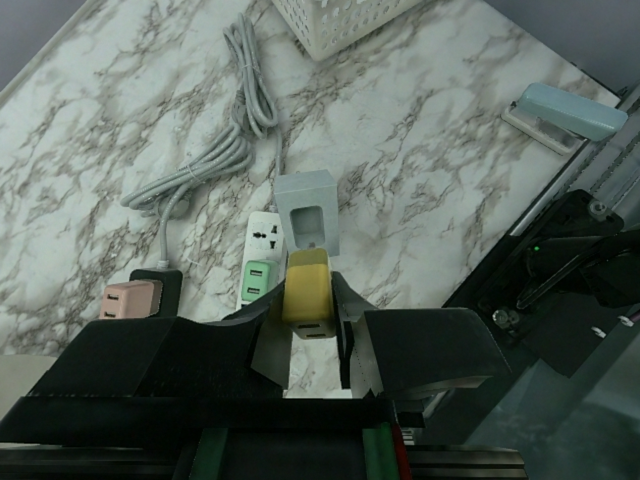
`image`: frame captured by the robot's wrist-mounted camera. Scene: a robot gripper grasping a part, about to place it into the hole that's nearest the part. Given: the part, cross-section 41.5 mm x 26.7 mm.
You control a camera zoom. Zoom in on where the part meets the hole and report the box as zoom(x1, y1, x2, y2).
zoom(170, 170, 410, 410)
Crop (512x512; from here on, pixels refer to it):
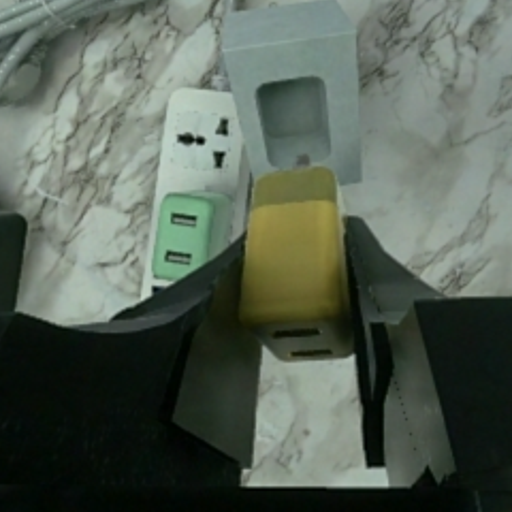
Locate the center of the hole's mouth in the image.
(295, 124)
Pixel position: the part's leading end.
(306, 166)
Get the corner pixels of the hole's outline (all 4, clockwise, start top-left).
(252, 84), (324, 73), (332, 159), (269, 169)
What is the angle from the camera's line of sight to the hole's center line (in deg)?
32.0°
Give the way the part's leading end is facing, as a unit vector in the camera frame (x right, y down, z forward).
[-0.01, -0.75, 0.66]
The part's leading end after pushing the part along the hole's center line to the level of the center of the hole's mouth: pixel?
(295, 117)
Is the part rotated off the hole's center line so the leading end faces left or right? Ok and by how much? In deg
Right, 10.0°
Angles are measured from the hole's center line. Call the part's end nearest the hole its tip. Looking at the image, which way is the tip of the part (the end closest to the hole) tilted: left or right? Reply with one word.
right
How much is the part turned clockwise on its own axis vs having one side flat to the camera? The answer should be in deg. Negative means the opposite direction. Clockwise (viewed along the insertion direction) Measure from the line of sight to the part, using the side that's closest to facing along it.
-13.0
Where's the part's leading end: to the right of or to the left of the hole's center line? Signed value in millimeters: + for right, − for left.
0.9
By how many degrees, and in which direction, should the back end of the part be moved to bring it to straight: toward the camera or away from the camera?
12.5°, toward the camera
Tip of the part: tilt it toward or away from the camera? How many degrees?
Away, 12.5°
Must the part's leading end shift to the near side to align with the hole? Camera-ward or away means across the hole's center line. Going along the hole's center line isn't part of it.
No
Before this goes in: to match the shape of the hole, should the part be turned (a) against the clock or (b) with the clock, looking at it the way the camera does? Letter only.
b
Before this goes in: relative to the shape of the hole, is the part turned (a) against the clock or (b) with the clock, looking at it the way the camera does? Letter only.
a
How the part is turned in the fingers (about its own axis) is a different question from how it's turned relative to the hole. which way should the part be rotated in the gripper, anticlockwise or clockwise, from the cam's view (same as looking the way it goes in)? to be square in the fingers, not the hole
clockwise
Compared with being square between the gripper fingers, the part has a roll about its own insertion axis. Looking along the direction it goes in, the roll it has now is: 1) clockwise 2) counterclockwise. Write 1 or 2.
2
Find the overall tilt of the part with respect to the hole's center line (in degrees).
16.0°
